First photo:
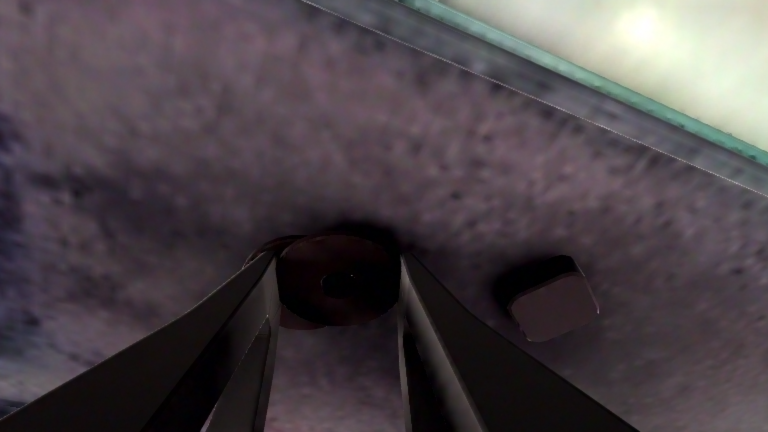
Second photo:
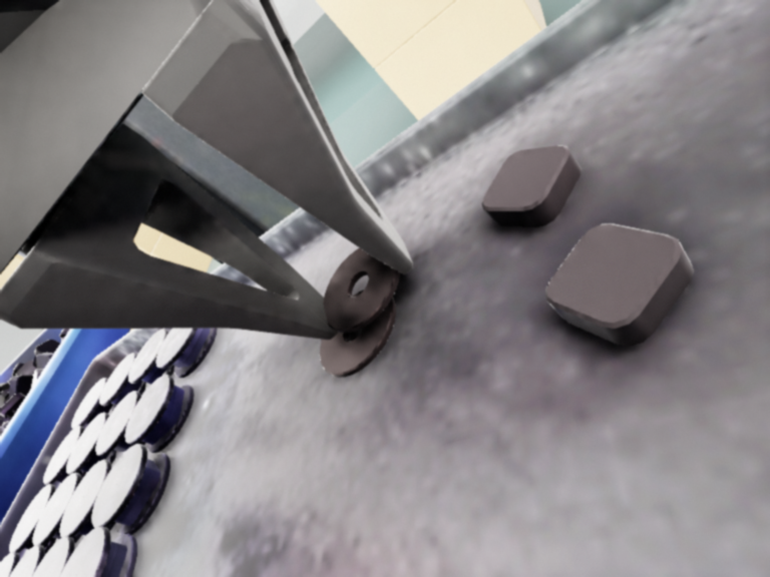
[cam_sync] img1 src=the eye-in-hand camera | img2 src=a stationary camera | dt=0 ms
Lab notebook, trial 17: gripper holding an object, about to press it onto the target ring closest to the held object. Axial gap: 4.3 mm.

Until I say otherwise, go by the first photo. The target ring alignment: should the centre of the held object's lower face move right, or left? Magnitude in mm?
left, 8.5 mm
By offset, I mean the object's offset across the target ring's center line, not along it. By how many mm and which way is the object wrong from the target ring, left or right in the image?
8.5 mm right
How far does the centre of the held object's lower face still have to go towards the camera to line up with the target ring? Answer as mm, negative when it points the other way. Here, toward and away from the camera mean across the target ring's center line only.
-7.8
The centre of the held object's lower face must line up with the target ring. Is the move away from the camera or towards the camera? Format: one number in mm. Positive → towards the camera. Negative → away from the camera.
-7.8
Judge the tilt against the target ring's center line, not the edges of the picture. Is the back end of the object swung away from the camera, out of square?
Yes
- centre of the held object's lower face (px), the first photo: (339, 278)
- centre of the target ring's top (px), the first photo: (302, 288)
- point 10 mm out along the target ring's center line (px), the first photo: (298, 319)
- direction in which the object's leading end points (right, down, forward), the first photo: [-0.04, -0.63, 0.78]
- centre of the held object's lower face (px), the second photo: (362, 287)
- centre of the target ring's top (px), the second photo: (353, 328)
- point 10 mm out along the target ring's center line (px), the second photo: (329, 311)
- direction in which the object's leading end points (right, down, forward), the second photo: [0.64, 0.47, 0.60]
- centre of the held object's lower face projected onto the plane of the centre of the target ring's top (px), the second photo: (372, 295)
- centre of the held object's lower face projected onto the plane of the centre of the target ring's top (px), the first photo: (340, 266)
